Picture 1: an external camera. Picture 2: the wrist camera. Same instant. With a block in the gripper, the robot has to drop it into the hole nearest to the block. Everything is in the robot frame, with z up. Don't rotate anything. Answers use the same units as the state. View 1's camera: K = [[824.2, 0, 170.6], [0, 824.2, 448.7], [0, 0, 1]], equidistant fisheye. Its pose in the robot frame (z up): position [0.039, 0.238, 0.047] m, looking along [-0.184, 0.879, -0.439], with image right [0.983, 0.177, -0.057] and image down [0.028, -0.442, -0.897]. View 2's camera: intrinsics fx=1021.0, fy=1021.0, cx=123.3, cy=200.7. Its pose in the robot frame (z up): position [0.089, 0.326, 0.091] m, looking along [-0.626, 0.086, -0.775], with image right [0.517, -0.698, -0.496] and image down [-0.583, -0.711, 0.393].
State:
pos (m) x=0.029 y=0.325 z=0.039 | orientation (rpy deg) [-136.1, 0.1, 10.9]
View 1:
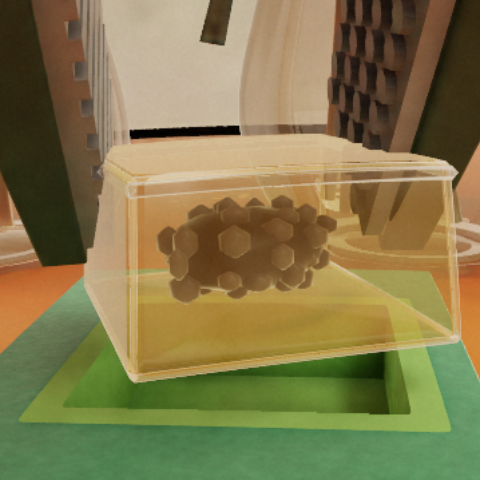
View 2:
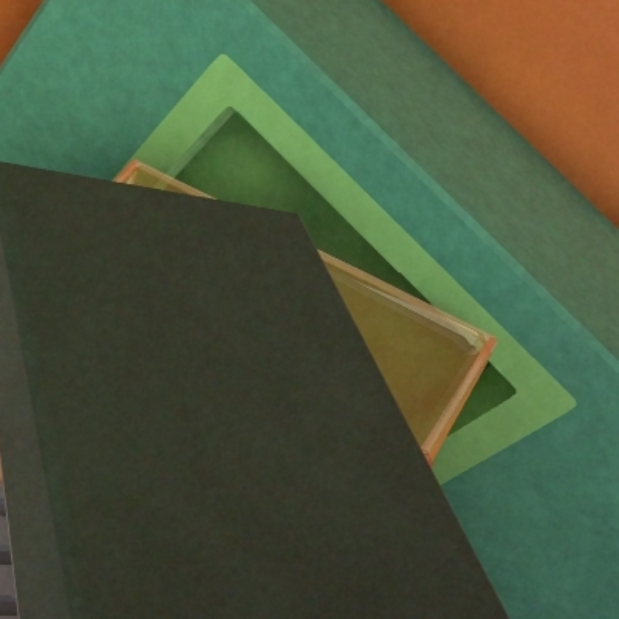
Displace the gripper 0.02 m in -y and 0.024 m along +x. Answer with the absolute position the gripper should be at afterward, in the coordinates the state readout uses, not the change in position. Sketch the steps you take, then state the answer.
Now at x=0.029 y=0.325 z=0.039
Move by x=0.024 y=-0.020 z=0.000
x: 0.029 + 0.024 = 0.053
y: 0.325 - 0.020 = 0.305
z: 0.039 + 0.000 = 0.039
So: x=0.053 y=0.305 z=0.039
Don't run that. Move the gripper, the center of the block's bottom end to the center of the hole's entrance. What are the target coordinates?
x=0.029 y=0.327 z=0.035
